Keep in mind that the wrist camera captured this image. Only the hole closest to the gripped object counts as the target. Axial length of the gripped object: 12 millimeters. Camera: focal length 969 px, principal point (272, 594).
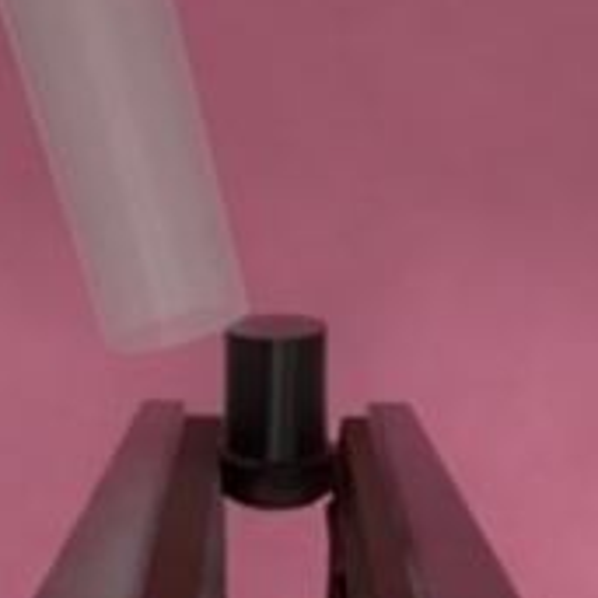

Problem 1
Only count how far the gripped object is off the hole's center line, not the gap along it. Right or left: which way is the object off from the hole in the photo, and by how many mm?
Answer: Right, 6.3 mm
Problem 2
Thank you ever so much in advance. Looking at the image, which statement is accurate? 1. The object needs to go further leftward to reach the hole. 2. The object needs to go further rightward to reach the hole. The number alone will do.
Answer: 1
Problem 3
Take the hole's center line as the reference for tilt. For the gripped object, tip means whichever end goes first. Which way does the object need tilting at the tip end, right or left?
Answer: Left
